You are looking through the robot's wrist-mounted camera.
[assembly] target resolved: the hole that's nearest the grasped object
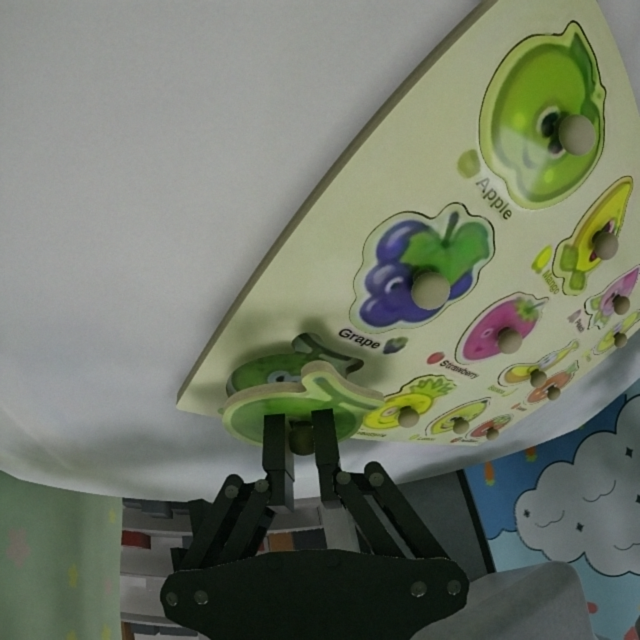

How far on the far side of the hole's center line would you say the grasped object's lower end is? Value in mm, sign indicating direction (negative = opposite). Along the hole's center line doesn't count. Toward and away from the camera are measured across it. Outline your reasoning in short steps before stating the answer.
Leading end at (301, 410), hole at (294, 382)
Gap along the axis ≈ 19.9 mm
Pushed straight in, it lands at (294, 367)
Its miss has a component of 15.4 px toward the camera
Scale that way ≈ 1.3 px/mm
Offset = 15.4 / 1.3 = 11.8 mm
So: -11.8
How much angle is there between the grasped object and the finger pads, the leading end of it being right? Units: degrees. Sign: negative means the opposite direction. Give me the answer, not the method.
0
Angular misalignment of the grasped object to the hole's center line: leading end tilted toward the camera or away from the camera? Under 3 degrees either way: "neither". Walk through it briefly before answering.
Leading end at (301, 410)
10 mm back along its center line: (302, 435)
If it were straight, that would be at (305, 435)
The difference has a component of 0.1 px toward the camera
At about 1.05 px/mm, that's 0.1 / 1.05 = 0.1 mm
Its back end leans asin(0.1 / 10) = 1° that way, so its leading end points away from the camera
So: neither
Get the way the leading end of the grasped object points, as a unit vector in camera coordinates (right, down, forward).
[-0.08, -0.73, 0.68]
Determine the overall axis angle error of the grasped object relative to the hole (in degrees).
5
